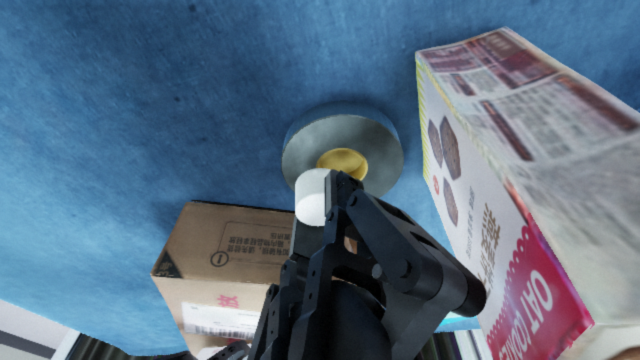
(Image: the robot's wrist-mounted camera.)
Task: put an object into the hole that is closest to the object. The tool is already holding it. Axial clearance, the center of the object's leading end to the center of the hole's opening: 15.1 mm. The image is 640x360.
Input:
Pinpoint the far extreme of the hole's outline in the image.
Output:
(341, 186)
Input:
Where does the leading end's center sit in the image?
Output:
(318, 184)
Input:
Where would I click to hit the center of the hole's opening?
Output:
(341, 169)
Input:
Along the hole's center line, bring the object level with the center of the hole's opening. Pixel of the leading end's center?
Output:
(318, 169)
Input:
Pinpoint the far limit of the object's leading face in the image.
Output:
(318, 198)
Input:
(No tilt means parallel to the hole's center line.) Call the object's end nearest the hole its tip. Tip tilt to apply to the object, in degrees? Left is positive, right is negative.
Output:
-7°
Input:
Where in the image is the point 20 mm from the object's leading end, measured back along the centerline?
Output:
(321, 206)
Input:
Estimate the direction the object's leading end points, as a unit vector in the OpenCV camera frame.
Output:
[-0.11, -0.71, 0.69]
